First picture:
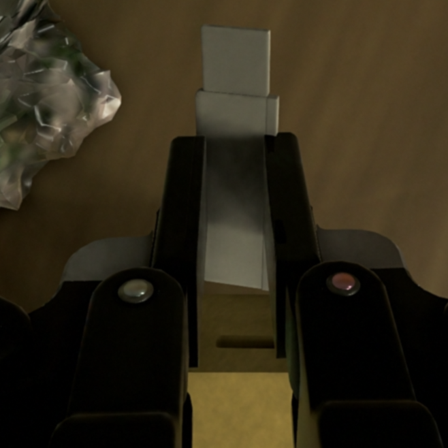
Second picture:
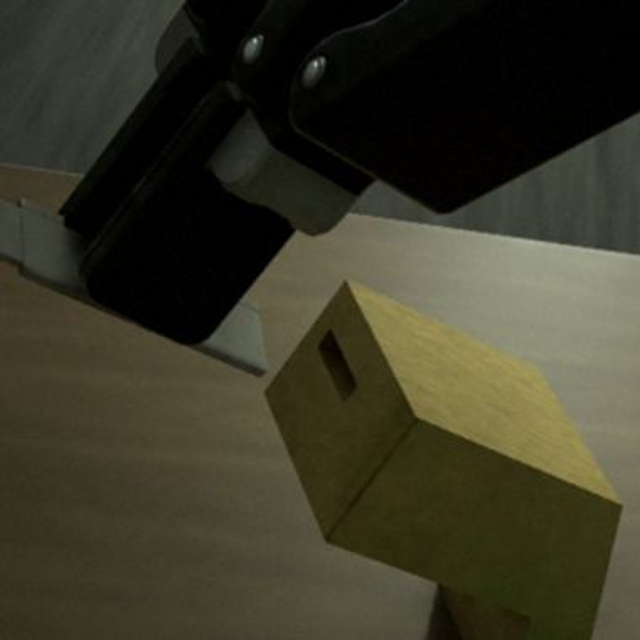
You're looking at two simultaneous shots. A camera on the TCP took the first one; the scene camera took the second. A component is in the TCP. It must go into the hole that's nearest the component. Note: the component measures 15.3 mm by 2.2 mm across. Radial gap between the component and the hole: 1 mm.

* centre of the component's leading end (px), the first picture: (236, 283)

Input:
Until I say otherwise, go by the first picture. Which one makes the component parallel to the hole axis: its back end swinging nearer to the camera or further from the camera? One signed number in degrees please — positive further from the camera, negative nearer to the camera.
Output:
1
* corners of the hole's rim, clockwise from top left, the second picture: (330, 327), (358, 385), (343, 404), (316, 346)
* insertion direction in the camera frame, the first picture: [-0.04, 0.87, 0.50]
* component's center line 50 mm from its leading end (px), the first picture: (236, 59)
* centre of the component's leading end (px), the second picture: (260, 341)
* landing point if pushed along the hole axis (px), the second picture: (345, 378)

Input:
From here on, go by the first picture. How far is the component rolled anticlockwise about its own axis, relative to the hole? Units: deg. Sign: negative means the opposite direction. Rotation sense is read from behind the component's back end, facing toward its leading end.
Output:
-13
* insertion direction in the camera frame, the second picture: [0.73, 0.35, 0.58]

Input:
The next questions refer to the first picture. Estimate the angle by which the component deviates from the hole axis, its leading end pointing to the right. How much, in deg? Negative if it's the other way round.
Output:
1

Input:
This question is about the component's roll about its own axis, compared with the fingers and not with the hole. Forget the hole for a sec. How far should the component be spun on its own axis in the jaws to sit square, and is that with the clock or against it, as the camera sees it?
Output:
15 degrees against the clock

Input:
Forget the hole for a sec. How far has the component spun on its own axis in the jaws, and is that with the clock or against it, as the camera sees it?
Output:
15 degrees with the clock
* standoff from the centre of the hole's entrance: 17.1 mm
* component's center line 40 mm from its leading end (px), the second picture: (41, 246)
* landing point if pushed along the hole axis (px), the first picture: (235, 343)
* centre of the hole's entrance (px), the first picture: (254, 342)
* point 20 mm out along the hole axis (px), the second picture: (238, 322)

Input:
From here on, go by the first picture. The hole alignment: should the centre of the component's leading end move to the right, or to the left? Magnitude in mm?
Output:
right, 4.3 mm
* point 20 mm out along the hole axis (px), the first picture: (257, 271)
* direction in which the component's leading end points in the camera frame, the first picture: [-0.03, 0.86, 0.51]
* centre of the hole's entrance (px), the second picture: (337, 365)
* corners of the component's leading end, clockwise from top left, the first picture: (203, 274), (272, 285), (270, 291), (200, 281)

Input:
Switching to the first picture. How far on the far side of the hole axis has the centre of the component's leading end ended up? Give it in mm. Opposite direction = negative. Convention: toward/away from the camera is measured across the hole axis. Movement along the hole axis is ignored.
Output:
-0.5
